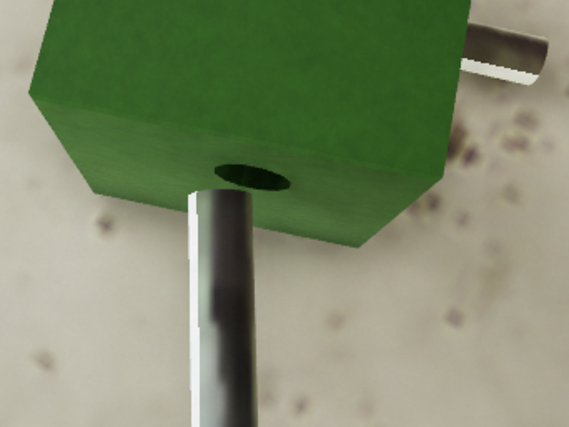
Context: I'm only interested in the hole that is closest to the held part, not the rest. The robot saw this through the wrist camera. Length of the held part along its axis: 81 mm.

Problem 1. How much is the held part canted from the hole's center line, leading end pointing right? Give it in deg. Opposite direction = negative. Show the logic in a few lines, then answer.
Leading end at (220, 196)
30 mm back along its center line: (224, 412)
If it were straight, that would be at (173, 407)
The difference has a component of 50.6 px right
At about 7.42 px/mm, that's 50.6 / 7.42 = 6.8 mm
Its back end leans asin(6.8 / 30) = 13° that way, so its leading end points left
Final answer: -13
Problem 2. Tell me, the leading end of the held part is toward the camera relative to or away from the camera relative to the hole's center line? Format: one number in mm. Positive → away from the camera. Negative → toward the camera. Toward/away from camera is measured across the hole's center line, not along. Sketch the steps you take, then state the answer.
Leading end at (220, 196), hole at (252, 177)
Gap along the axis ≈ 4.9 mm
Pushed straight in, it lands at (227, 164)
Its miss has a component of 8.4 px toward the camera
Scale that way ≈ 1.93 px/mm
Offset = 8.4 / 1.93 = 4.4 mm
Final answer: -4.4
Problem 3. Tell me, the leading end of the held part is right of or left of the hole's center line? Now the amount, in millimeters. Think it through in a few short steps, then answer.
Leading end at (220, 196), hole at (252, 177)
Gap along the axis ≈ 4.9 mm
Pushed straight in, it lands at (227, 164)
Its miss has a component of 27.4 px left
Scale that way ≈ 6.83 px/mm
Offset = 27.4 / 6.83 = 4.0 mm
Final answer: Left, 4.0 mm
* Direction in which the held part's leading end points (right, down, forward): [-0.02, -0.99, 0.17]
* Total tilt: 13°
